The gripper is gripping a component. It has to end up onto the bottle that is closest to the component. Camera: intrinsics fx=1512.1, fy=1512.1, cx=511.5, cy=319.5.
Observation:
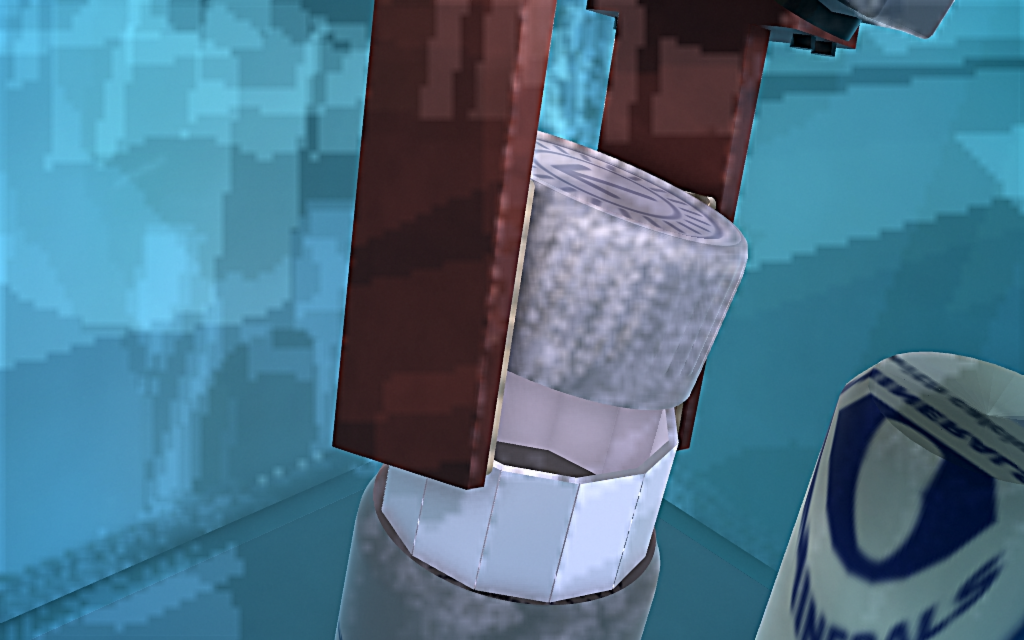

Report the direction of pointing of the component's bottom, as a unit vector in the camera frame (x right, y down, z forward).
[-0.37, 0.89, 0.28]
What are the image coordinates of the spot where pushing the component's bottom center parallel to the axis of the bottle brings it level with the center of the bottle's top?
(532, 371)
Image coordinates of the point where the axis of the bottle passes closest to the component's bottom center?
(551, 357)
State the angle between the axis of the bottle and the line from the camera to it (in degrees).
59°
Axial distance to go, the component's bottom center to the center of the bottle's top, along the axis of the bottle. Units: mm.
6.9 mm
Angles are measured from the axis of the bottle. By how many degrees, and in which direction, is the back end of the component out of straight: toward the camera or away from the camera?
12°, away from the camera
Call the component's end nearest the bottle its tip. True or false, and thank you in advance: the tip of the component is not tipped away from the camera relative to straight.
True
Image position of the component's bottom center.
(541, 331)
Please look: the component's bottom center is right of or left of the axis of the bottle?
left
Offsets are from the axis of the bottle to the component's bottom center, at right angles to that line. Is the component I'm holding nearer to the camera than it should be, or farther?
It's farther than it should be.
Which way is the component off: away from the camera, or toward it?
away
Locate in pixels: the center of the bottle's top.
(541, 398)
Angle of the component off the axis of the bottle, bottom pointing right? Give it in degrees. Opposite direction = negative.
-9
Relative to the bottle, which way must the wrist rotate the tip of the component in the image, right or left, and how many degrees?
Right, 9 degrees
